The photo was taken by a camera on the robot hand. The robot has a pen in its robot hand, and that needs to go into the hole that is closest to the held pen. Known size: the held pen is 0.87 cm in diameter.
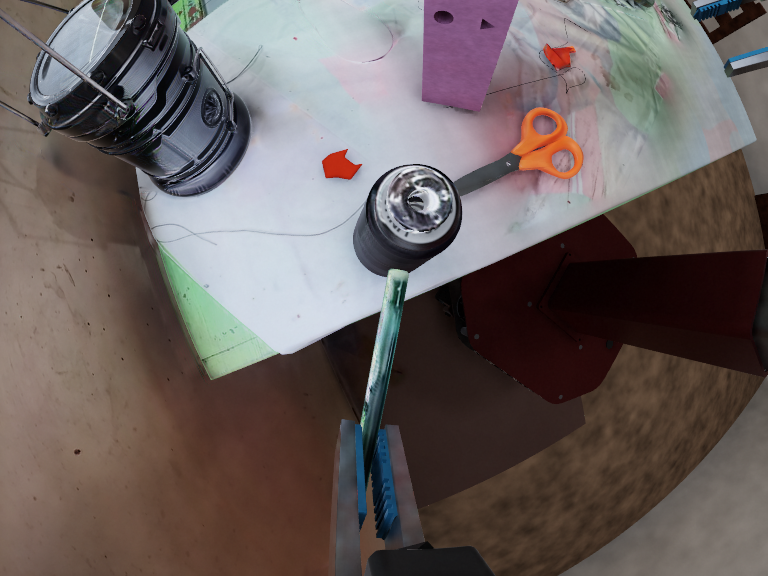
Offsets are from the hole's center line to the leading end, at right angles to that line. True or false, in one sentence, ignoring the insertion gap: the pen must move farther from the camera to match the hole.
False, it must not move farther from the camera.
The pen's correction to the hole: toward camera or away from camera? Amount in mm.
Toward camera, 2.7 mm.
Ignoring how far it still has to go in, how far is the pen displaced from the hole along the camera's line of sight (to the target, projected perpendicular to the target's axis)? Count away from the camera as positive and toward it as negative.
+2.7 mm
